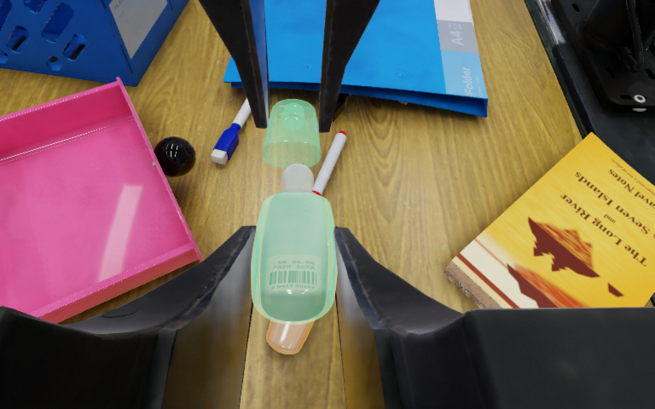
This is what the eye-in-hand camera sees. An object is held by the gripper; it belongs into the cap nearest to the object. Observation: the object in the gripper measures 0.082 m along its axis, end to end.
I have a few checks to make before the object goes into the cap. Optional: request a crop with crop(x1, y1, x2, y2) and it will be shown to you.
crop(260, 110, 390, 240)
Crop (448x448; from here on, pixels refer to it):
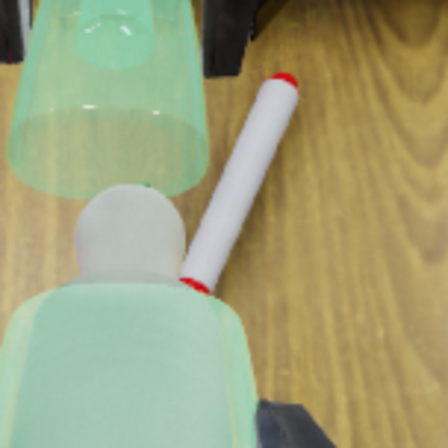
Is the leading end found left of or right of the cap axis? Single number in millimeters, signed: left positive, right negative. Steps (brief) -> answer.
Leading end at (132, 185), cap at (108, 156)
Gap along the axis ≈ 1.9 mm
Pushed straight in, it lands at (133, 176)
Its miss has a component of 25.8 px right
Scale that way ≈ 8.07 px/mm
Offset = 25.8 / 8.07 = 3.2 mm
Final answer: -3.2
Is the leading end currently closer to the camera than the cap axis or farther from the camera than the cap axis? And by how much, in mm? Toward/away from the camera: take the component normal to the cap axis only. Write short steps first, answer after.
Leading end at (132, 185), cap at (108, 156)
Gap along the axis ≈ 1.9 mm
Pushed straight in, it lands at (133, 176)
Its miss has a component of 18.5 px farther from the camera
Scale that way ≈ 6.26 px/mm
Offset = 18.5 / 6.26 = 3.0 mm
Final answer: farther, 3.0 mm
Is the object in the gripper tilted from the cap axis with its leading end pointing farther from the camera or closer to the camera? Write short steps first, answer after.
If it were straight, the object would be seen about 39° from end-on
It's seen about 29° from end-on
Its tail end leans 39 - 29 = 10° closer to the camera, so its leading end points farther from the camera
Final answer: farther
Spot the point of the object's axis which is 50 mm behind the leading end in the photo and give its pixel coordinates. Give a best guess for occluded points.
(122, 437)
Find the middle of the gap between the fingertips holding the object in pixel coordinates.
(122, 375)
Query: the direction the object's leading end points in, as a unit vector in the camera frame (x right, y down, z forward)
[-0.04, -0.57, 0.82]
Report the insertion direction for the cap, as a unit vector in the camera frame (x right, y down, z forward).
[-0.02, -0.71, 0.71]
